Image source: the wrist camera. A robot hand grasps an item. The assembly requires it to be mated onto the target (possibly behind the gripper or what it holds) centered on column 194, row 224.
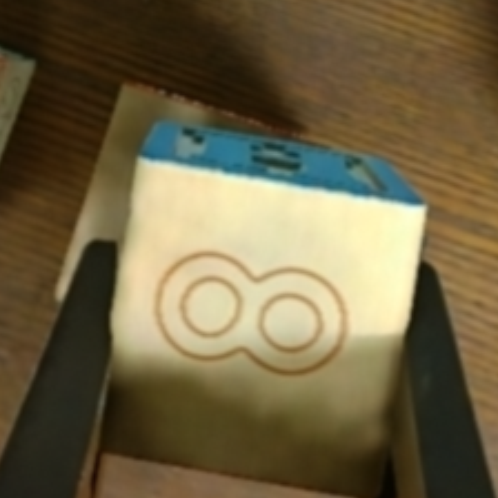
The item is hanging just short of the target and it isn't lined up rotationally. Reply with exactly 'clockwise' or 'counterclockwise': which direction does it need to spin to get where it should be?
clockwise

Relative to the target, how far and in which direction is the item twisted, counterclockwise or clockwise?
It's twisted 8.0° counterclockwise.

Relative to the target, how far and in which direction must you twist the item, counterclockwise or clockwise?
Twist it 8.0° clockwise.

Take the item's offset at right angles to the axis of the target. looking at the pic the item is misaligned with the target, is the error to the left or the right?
to the right

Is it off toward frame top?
No

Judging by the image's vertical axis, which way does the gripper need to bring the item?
Up

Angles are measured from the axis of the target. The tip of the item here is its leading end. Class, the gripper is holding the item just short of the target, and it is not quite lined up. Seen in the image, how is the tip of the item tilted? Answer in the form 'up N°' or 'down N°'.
up 6.0°

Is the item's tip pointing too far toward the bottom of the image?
No

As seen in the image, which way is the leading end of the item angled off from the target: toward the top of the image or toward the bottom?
top

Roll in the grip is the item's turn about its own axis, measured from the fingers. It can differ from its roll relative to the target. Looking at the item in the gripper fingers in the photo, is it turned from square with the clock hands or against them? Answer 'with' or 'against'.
with
